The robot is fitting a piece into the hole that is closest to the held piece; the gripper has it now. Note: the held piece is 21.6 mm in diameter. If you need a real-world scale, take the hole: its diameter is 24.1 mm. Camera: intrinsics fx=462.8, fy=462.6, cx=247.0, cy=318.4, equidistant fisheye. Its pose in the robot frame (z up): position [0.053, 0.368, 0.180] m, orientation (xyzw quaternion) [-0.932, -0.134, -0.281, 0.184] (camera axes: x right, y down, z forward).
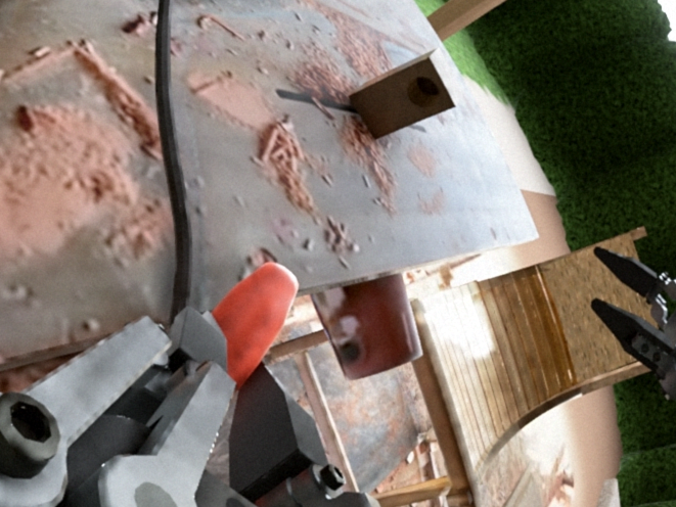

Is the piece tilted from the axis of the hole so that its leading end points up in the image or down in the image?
up

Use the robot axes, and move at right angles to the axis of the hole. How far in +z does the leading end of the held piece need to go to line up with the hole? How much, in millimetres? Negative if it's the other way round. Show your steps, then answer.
Move right ≈ 0.3 mm, along [0.67, -0.34, 0.66]
Move down in the image ≈ -0.5 mm, along [0.59, -0.30, -0.75]
z: 0.3 × 0.66 + -0.5 × -0.75 = 0.6 mm
Answer: 0.6

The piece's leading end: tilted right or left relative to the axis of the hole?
right

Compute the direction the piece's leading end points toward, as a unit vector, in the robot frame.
[0.36, 0.90, 0.25]

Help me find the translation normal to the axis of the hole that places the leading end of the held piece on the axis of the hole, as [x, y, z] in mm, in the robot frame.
[-0.1, 0.0, 0.6]
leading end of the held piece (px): (280, 276)
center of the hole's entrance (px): (422, 92)
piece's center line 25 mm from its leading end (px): (238, 333)
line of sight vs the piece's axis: 63°
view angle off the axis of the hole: 19°
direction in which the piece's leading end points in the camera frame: [0.57, -0.75, 0.35]

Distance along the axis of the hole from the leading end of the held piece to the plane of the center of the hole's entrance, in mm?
Can't tell exactly from this far: roughly 226 to 263 mm. A closer look would settle it.
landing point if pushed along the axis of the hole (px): (422, 92)
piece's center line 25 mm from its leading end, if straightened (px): (243, 325)
